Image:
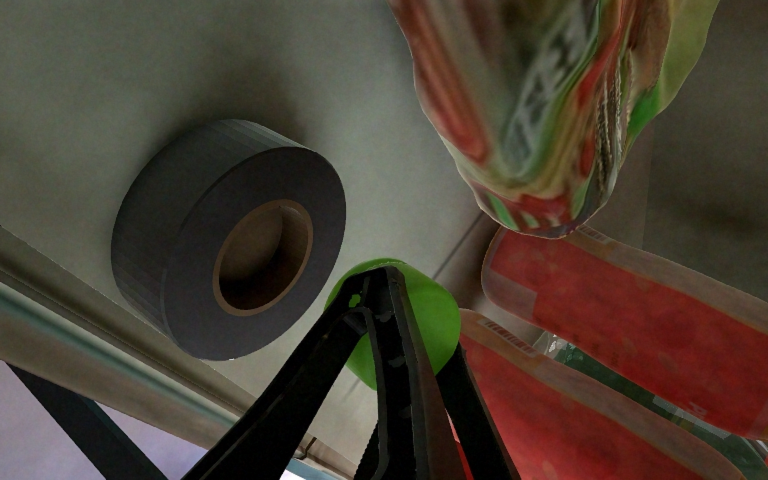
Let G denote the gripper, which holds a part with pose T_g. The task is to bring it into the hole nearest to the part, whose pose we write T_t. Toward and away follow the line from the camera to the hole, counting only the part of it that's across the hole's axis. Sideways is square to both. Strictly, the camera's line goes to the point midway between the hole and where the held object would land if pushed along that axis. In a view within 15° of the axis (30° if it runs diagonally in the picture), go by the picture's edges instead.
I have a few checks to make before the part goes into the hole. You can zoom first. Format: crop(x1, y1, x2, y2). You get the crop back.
crop(190, 140, 470, 420)
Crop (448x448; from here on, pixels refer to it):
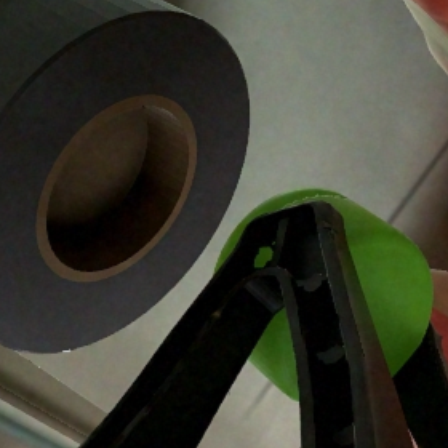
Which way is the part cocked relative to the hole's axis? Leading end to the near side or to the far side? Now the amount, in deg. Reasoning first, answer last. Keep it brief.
If it were straight, the part would be seen about 61° from end-on
It's seen about 41° from end-on
Its tail end leans 61 - 41 = 20° to the near side, so its leading end points to the far side
Answer: Far side, 20°
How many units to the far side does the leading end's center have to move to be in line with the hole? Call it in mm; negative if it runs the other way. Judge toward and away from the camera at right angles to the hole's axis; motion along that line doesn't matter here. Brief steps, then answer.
Leading end at (292, 272), hole at (122, 190)
Gap along the axis ≈ 36.0 mm
Pushed straight in, it lands at (142, 177)
Its miss has a component of 10.0 px to the far side
Scale that way ≈ 3.57 px/mm
Offset = 10.0 / 3.57 = 2.8 mm
Answer: -2.8
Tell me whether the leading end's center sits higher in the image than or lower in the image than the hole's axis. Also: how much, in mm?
Higher, 3.8 mm
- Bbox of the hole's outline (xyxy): [46, 105, 188, 271]
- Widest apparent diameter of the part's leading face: 186 px
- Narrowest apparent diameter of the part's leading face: 140 px
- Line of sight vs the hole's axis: 51°
